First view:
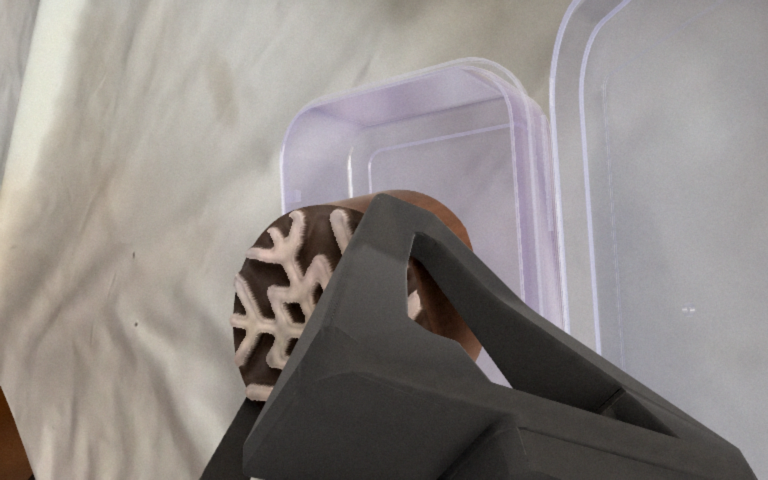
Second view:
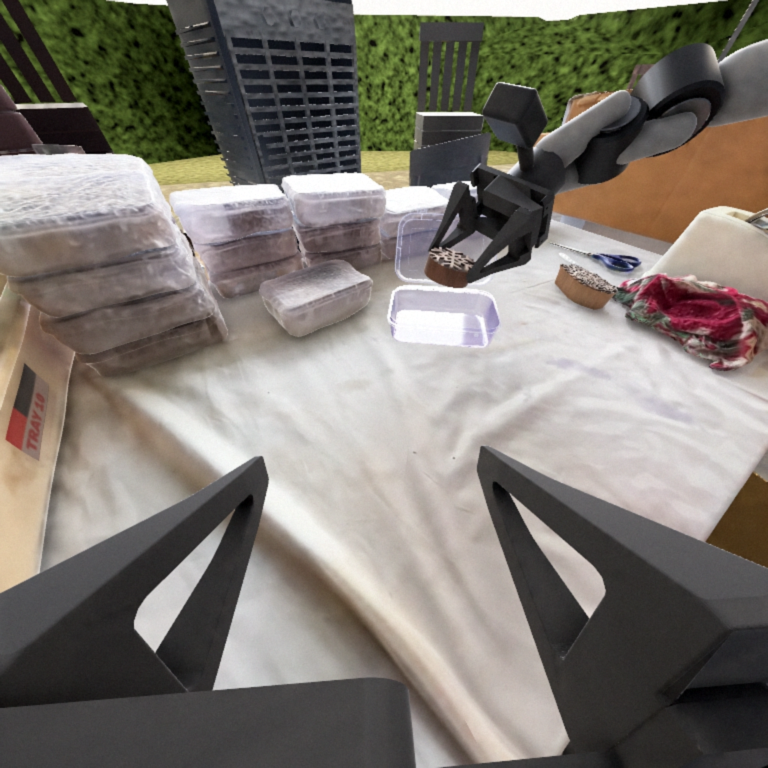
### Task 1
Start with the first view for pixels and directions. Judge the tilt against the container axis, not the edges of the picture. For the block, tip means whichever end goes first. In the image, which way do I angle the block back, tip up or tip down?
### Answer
Tip down
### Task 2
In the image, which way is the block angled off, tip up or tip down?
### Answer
Tip up
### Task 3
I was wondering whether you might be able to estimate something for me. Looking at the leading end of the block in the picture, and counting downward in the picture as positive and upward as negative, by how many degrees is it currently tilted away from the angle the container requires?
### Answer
-9°
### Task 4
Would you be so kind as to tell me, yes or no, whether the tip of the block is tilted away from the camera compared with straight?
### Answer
Yes
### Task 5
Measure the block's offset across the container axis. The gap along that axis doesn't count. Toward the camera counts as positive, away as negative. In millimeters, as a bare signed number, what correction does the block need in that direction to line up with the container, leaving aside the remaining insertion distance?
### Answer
-21.1
